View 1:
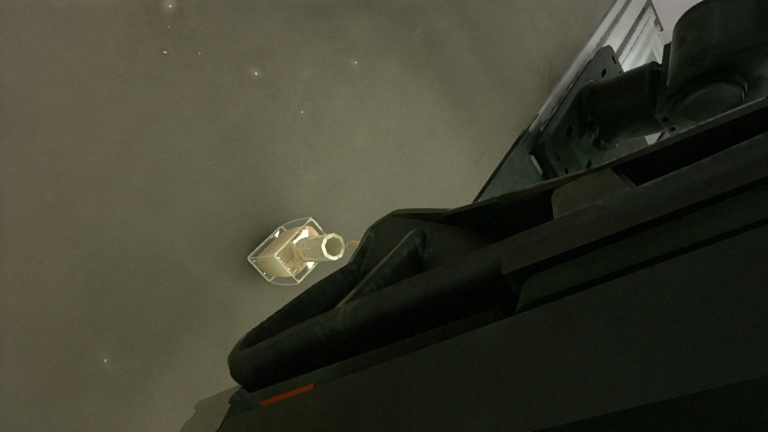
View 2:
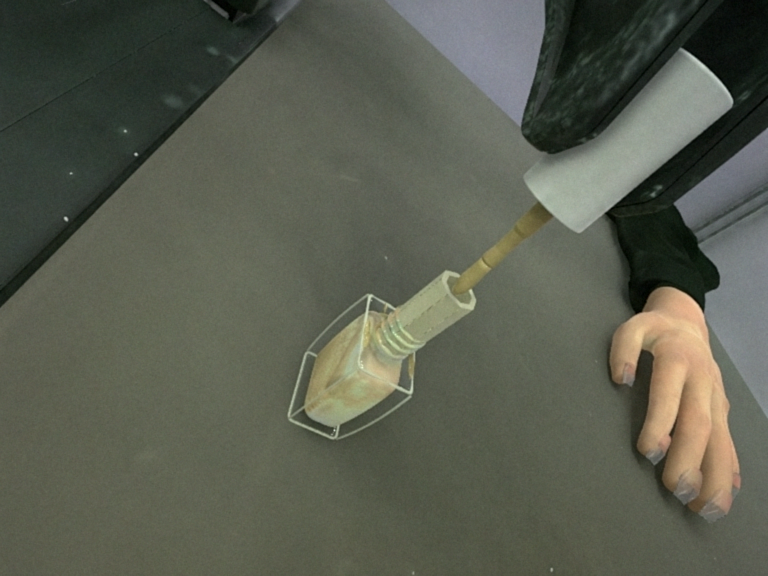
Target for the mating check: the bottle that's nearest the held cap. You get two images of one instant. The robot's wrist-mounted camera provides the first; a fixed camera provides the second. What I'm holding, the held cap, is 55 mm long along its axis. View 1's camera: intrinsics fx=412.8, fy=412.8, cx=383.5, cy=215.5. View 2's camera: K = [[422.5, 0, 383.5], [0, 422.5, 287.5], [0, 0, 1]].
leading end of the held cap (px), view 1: [348, 244]
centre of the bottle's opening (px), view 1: [333, 246]
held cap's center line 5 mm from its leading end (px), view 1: [354, 245]
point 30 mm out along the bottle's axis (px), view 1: [375, 242]
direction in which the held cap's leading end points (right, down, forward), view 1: [-0.55, 0.02, 0.84]
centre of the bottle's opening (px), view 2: [459, 289]
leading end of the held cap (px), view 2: [455, 291]
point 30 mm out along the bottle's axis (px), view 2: [569, 207]
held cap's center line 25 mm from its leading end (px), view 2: [543, 211]
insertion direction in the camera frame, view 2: [-0.61, 0.53, 0.59]
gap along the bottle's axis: 2.0 mm
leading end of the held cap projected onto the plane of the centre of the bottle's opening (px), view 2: [448, 296]
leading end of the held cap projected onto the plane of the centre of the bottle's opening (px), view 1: [345, 245]
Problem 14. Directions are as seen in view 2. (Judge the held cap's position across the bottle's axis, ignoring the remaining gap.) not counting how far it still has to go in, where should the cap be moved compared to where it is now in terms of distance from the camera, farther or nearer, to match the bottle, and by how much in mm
farther, 5.9 mm
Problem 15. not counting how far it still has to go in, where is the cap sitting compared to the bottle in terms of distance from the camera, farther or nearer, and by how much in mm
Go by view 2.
nearer, 5.9 mm
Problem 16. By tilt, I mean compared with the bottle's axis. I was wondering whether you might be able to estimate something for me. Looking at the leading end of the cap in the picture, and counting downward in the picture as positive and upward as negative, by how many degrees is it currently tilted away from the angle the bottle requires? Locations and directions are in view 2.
+4.9°
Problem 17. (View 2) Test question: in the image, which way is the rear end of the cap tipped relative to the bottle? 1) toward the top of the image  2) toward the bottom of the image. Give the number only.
1
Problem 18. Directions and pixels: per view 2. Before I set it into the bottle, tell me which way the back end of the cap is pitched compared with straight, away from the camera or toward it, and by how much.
Away from the camera by 3.6°
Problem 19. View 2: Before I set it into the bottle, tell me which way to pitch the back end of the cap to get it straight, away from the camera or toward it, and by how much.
Toward the camera by 3.6°
